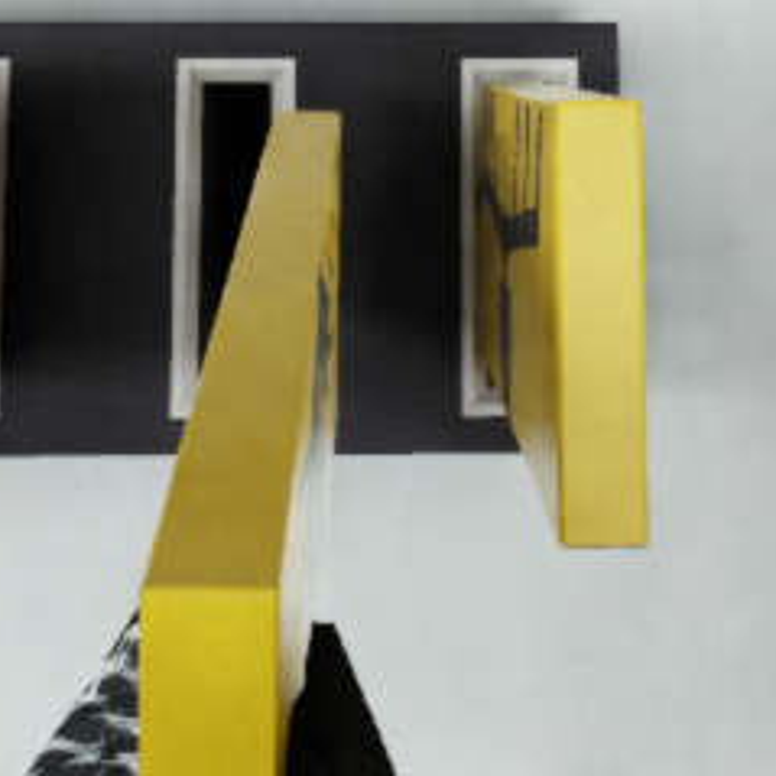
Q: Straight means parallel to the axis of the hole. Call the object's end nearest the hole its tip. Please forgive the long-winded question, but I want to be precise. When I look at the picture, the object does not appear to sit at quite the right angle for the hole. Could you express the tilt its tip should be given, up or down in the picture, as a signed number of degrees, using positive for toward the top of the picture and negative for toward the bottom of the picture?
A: -12.6°
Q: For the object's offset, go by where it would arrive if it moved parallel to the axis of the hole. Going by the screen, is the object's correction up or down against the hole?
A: The correction is up on the screen.
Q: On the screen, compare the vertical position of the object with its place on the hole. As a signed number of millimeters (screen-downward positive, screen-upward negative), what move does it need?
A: -1.3 mm
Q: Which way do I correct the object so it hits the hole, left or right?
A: left
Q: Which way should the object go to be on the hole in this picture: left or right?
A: left
